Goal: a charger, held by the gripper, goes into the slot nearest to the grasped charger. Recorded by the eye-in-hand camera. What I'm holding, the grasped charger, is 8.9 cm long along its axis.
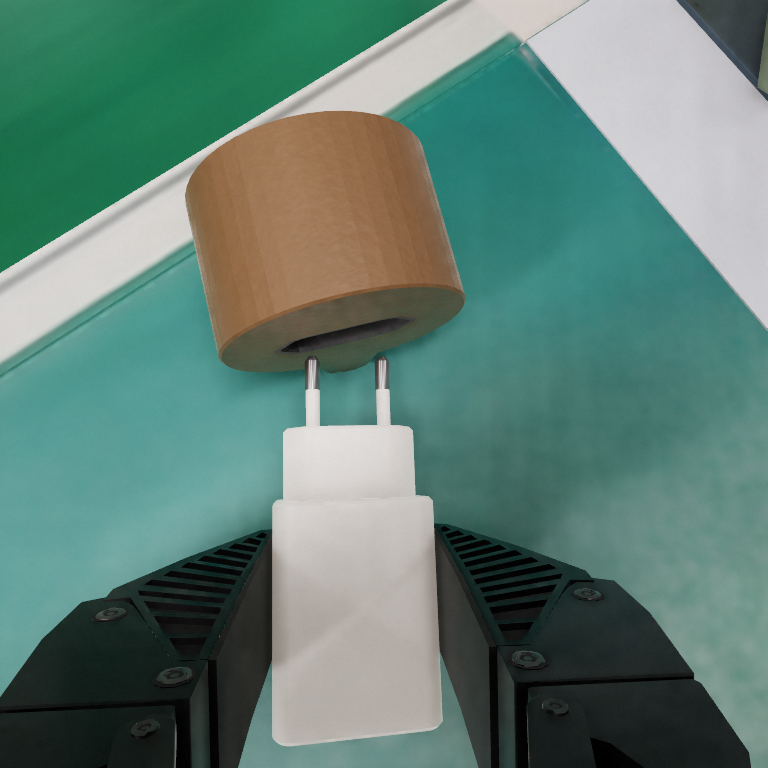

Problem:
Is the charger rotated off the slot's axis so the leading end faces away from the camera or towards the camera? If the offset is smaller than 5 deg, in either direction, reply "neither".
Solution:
neither
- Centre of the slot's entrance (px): (345, 335)
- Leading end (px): (347, 356)
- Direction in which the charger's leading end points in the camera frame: [-0.03, -0.99, 0.17]
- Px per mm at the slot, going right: 3.8
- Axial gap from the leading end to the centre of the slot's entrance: 4.9 mm
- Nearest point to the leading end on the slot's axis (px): (350, 353)
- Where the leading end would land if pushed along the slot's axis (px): (343, 339)
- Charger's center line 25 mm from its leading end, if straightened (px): (370, 448)
